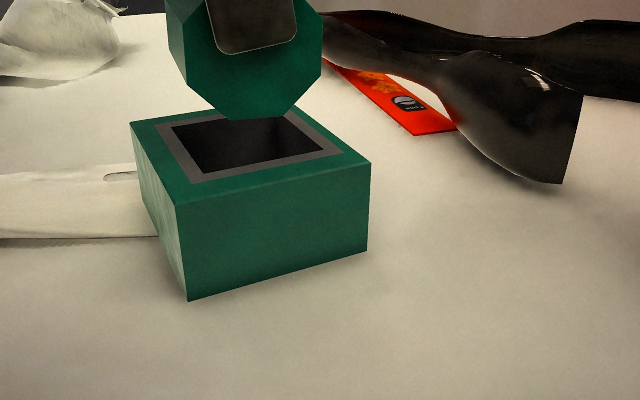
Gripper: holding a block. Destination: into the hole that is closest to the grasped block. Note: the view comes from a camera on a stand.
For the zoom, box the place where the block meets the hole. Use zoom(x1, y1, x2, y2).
zoom(140, 0, 390, 250)
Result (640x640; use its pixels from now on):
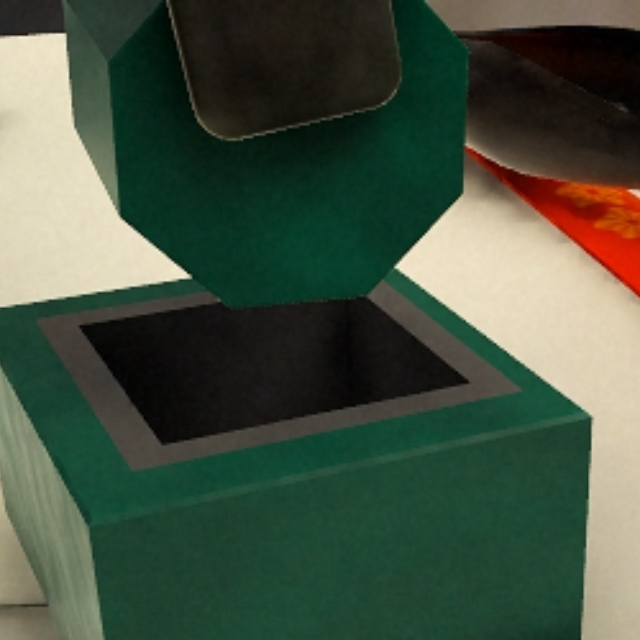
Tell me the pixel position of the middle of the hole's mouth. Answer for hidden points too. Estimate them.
(266, 353)
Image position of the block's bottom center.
(260, 247)
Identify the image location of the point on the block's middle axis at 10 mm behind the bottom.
(257, 169)
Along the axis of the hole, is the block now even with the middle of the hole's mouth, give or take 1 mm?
no
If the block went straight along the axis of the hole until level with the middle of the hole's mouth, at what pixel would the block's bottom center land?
(267, 354)
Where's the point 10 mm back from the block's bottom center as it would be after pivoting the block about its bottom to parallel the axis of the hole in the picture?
(255, 169)
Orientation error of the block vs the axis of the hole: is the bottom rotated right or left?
left
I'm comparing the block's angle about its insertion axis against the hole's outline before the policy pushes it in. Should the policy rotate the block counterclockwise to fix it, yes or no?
Yes.
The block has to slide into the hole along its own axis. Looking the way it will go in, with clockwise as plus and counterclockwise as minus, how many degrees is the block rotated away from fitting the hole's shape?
+6°
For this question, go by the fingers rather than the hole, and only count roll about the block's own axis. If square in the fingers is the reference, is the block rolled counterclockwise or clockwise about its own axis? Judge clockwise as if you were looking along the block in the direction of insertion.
counterclockwise
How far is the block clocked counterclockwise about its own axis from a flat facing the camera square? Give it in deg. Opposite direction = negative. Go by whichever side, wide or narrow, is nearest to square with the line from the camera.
13
